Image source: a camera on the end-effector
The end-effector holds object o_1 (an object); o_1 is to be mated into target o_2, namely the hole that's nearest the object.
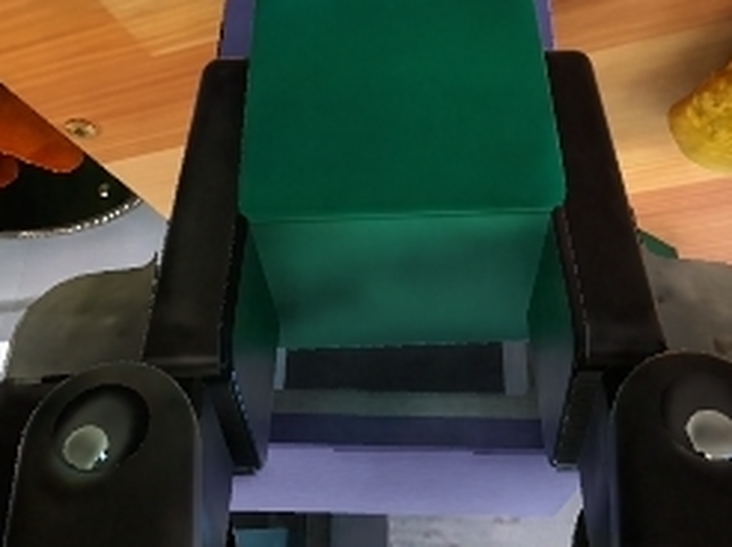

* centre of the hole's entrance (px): [399, 273]

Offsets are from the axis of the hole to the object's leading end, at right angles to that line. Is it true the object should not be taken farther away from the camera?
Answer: Yes

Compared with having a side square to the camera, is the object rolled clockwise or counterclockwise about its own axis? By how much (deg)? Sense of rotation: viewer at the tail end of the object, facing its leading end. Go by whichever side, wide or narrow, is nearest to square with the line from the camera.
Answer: counterclockwise, 0.3 degrees
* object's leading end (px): [402, 233]
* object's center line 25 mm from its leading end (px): [398, 109]
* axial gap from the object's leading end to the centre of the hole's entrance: 4.2 mm
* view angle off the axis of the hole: 25.7 degrees
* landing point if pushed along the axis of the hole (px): [400, 249]
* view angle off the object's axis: 29.5 degrees

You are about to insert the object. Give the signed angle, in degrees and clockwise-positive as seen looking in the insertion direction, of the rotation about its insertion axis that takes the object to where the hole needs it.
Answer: +2.1°

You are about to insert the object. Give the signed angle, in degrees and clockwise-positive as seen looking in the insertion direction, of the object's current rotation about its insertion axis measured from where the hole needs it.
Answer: -2.1°
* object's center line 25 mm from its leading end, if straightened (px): [412, 114]
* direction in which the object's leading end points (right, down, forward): [0.03, 0.58, 0.81]

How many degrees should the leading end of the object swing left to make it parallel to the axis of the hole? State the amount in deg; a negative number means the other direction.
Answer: 3.4

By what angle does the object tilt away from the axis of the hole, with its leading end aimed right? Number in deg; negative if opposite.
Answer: 3.4
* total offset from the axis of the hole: 3.3 mm
